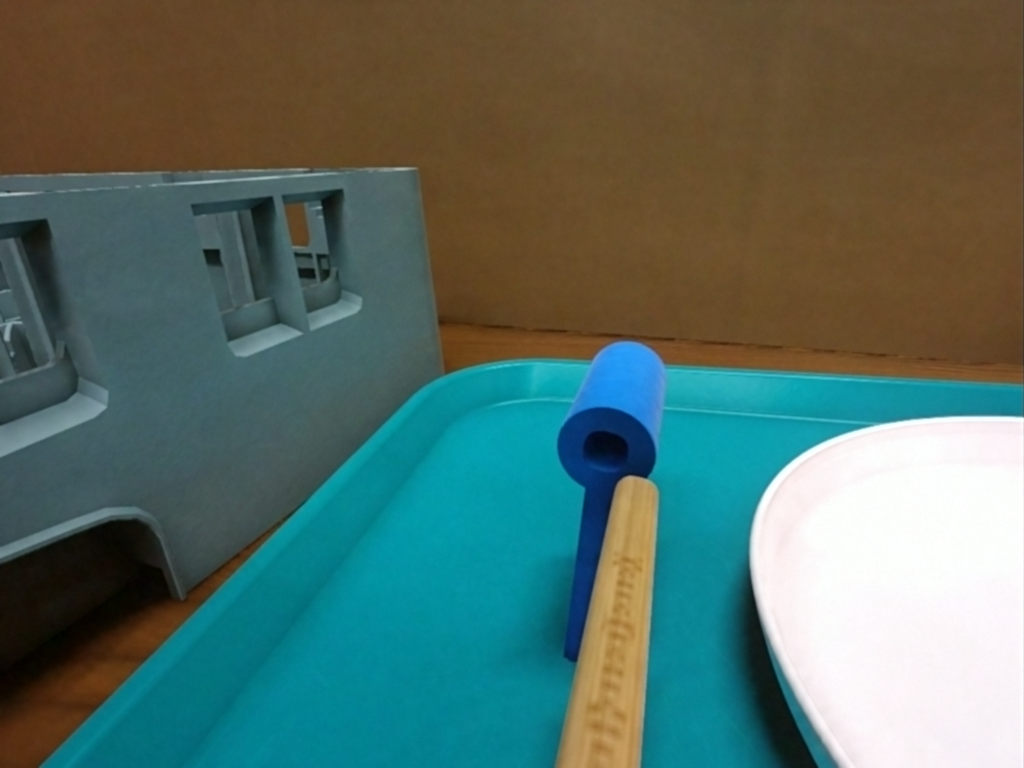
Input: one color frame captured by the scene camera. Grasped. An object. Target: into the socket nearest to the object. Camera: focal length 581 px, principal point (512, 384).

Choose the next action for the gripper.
Move the object 6.7 mm left and 1.6 mm towards the camera. Then guide it straight in.
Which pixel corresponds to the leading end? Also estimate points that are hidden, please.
(636, 492)
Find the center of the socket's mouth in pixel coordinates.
(605, 451)
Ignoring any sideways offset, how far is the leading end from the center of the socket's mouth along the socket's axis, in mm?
8.0 mm
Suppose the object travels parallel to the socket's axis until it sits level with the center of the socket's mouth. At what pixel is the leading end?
(640, 468)
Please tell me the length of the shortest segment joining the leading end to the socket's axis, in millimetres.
6.9 mm
